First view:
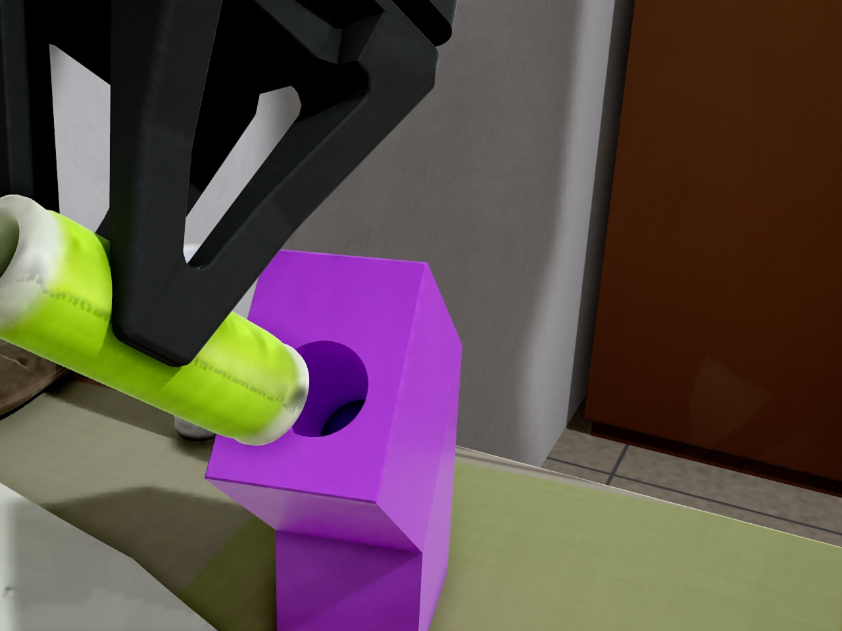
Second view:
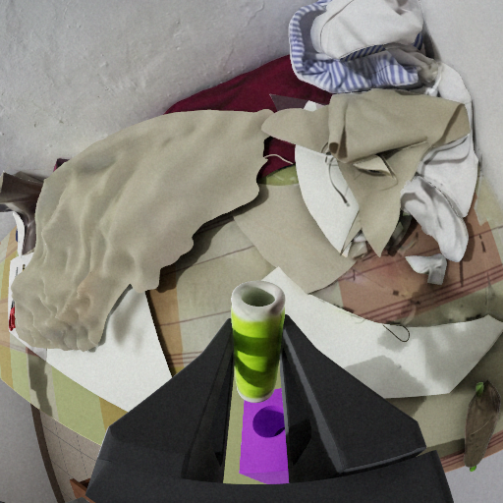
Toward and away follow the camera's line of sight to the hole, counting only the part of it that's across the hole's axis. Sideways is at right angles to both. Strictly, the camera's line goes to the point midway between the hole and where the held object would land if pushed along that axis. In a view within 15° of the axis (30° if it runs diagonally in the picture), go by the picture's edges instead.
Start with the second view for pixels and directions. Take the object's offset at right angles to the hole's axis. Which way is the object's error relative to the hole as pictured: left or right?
Right
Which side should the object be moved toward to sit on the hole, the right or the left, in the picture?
left
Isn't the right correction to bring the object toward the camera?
Yes
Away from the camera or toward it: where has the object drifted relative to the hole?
Away from it
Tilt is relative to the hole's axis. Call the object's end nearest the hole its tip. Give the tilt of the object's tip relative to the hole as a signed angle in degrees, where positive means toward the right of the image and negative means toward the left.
-19°
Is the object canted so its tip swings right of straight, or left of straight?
Left
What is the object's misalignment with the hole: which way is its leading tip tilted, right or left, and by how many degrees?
Left, 19 degrees
